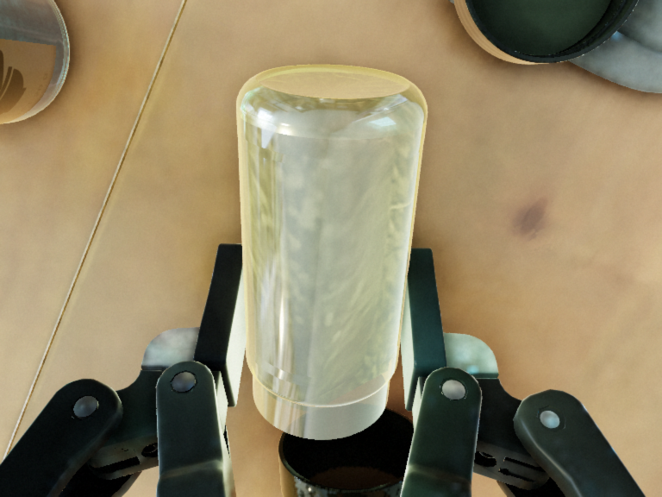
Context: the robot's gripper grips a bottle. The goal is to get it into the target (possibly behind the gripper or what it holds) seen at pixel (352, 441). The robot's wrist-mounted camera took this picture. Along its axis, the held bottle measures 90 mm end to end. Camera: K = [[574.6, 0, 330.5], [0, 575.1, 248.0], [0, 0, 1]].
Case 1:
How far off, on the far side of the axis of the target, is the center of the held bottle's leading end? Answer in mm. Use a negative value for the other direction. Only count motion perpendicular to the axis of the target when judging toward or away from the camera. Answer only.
4.1
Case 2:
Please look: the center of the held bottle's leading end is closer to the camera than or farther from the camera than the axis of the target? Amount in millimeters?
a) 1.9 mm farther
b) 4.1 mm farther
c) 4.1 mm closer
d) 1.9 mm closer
b
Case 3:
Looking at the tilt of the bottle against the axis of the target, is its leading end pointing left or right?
left
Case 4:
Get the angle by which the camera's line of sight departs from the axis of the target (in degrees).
55
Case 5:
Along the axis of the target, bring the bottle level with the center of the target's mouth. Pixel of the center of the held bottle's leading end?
(322, 434)
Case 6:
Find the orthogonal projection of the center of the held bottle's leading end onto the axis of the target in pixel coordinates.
(351, 394)
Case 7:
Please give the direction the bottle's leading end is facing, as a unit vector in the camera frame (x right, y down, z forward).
[-0.04, 0.88, 0.48]
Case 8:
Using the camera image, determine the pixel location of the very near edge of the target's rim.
(355, 489)
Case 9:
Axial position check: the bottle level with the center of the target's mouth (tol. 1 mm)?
no
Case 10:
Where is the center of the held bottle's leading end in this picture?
(320, 388)
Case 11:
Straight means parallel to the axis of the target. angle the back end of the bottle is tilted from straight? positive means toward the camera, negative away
+13°
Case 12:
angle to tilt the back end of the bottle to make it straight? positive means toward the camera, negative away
-13°
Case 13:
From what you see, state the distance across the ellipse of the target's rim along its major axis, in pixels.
142
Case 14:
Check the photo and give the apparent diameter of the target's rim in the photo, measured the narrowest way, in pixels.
85
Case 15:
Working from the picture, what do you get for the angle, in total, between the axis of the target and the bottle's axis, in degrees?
13
